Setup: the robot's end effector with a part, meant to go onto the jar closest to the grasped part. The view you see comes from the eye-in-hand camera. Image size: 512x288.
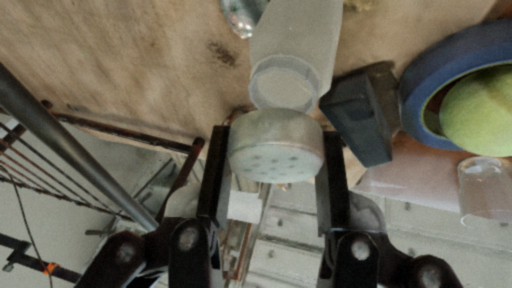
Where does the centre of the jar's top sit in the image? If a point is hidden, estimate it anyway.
(281, 97)
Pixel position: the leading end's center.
(274, 135)
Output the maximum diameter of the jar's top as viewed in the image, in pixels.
70 px
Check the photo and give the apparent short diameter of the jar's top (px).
52 px
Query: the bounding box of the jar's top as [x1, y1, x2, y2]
[248, 67, 316, 121]
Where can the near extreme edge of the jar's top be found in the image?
(289, 68)
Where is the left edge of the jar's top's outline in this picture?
(248, 87)
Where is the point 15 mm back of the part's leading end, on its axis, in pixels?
(274, 165)
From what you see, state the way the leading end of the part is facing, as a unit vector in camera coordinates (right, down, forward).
[0.06, -0.86, 0.50]
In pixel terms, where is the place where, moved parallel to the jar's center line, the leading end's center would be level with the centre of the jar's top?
(286, 97)
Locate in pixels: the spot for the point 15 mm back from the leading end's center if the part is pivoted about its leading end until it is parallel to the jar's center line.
(266, 162)
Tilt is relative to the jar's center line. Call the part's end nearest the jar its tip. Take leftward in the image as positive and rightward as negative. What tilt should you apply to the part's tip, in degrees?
-13°
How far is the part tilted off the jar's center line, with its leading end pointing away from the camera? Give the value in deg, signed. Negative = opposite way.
-4
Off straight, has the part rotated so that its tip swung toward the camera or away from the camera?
Toward the camera
